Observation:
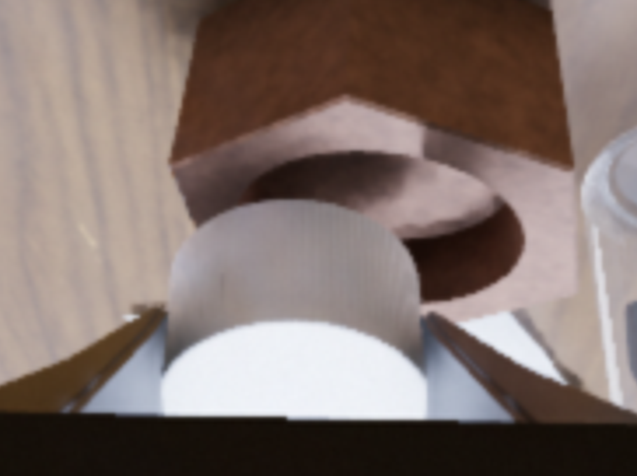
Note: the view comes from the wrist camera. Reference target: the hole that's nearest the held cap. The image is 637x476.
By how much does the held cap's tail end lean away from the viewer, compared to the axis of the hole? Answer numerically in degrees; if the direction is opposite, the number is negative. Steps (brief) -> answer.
If it were straight, the held cap would be seen about 65° from end-on
It's seen about 55° from end-on
Its tail end leans 65 - 55 = 10° toward the viewer, so its leading end points away from the viewer
Answer: -10
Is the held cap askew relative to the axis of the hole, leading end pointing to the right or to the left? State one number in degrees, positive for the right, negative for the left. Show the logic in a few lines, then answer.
Leading end at (293,284)
10 mm back along its center line: (293,351)
If it were straight, that would be at (286,358)
The difference has a component of 6.9 px to the right
At about 7.13 px/mm, that's 6.9 / 7.13 = 1.0 mm
Its tail end leans asin(1.0 / 10) = 6° that way, so its leading end points to the left
Answer: -6
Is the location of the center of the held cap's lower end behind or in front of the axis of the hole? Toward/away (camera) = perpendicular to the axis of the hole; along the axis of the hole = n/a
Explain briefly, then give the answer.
Leading end at (293,284), hole at (377,233)
Gap along the axis ≈ 5.9 mm
Pushed straight in, it lands at (297,245)
Its miss has a component of 21.0 px away from the viewer
Scale that way ≈ 3.44 px/mm
Offset = 21.0 / 3.44 = 6.1 mm
Answer: behind
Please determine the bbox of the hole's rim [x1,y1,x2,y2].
[236, 150, 524, 304]
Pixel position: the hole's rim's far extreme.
(370,302)
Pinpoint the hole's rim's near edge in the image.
(386,152)
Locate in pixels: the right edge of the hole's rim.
(523,250)
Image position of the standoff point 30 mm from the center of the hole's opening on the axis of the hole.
(370,471)
